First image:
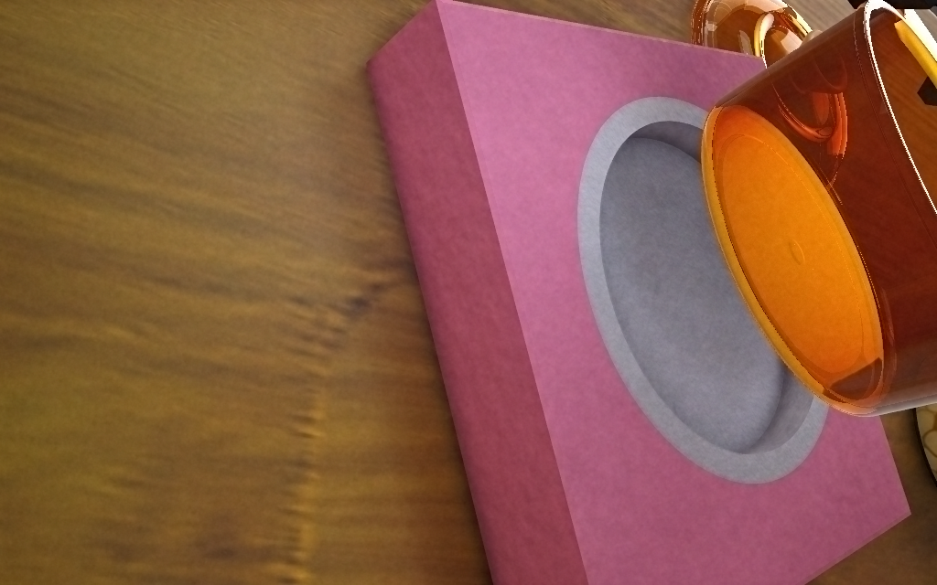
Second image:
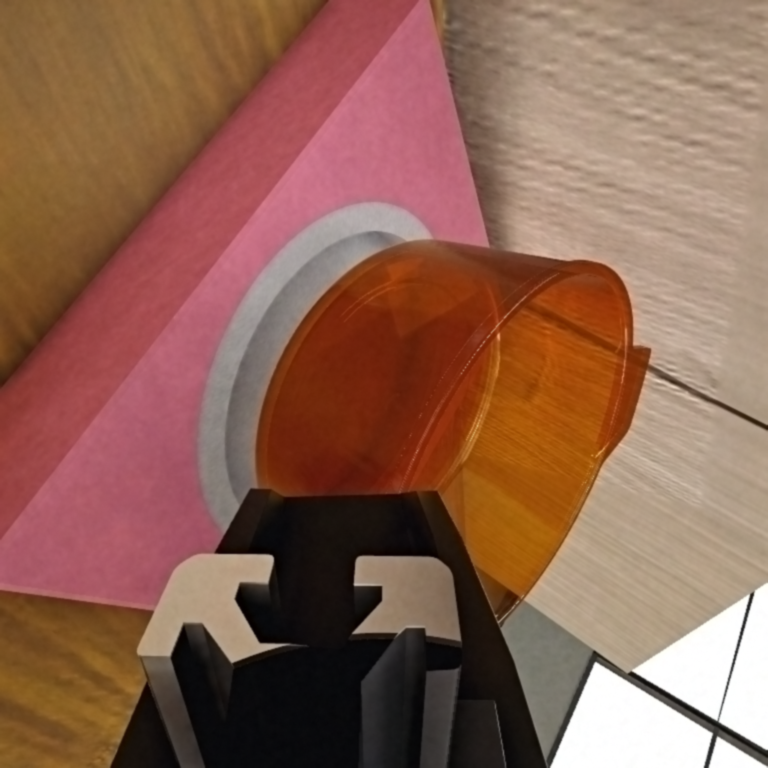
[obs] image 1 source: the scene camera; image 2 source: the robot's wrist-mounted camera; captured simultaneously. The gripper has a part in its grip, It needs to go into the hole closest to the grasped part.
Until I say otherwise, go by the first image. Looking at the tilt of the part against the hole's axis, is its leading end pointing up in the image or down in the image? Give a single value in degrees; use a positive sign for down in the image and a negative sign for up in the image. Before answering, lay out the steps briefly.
Leading end at (794, 252)
30 mm back along its center line: (926, 197)
If it were straight, that would be at (925, 208)
The difference has a component of 9.9 px up in the image
At about 4.77 px/mm, that's 9.9 / 4.77 = 2.1 mm
Its rear end leans asin(2.1 / 30) = 4° that way, so its leading end points down in the image
Answer: +4
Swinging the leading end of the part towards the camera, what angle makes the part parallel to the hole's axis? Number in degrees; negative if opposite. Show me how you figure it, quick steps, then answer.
If it were straight, the part would be seen about 63° from end-on
It's seen about 70° from end-on
Its rear end leans 70 - 63 = 7° farther from the camera, so its leading end points closer to the camera
Answer: -7
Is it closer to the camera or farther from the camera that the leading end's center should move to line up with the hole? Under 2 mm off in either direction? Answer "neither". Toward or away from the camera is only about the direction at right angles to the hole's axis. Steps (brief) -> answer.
The first image: leading end at (794, 252), hole at (721, 280)
The second image: leading end at (393, 406), hole at (354, 390)
Let g be the gap along the axis, d the offset away from the first image's camera, and s the offset downward in the first image
s ≈ -0.6 mm
In the first image it looks 17.8 mm out along the axis: 0.85 g + 0.53 d = 17.8
In the second image it looks 10.4 mm out along the axis: 0.83 g - 0.54 d + 0.08 s = 10.4
Solving: g = 16.9 mm, d = 6.6 mm
Answer: Closer
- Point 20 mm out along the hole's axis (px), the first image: (794, 255)
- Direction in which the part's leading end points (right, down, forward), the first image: [-0.67, 0.36, 0.65]
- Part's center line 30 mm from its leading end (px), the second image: (495, 459)
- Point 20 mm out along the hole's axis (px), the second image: (414, 417)
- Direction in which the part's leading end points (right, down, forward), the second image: [-0.70, -0.34, 0.63]
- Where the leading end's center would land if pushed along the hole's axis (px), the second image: (341, 383)
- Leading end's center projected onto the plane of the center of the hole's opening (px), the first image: (734, 273)
